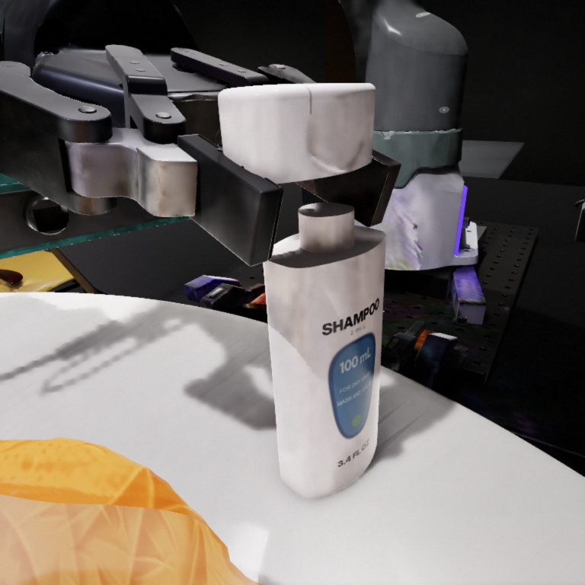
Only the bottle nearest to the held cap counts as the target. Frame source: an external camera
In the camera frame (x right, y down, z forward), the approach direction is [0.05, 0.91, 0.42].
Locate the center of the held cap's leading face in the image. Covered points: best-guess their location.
(302,167)

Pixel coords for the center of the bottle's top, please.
(326,208)

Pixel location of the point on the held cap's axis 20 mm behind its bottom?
(300,91)

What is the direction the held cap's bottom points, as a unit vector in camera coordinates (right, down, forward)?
[0.02, 0.89, 0.45]

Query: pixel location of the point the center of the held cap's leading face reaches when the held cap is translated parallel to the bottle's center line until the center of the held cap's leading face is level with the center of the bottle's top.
(304,217)

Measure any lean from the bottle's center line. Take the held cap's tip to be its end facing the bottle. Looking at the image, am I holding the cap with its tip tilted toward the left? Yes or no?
Yes

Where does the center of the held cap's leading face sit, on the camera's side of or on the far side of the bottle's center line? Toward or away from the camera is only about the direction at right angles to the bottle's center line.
Camera's side

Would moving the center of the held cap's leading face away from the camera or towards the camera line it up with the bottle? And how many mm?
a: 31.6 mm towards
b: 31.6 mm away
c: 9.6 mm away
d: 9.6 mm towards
c

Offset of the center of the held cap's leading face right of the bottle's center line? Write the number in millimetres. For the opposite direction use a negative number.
-6.9

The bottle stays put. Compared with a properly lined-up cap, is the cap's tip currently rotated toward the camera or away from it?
The tip is rotated 2° away from the camera.

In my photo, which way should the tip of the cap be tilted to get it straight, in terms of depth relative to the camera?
Toward the camera
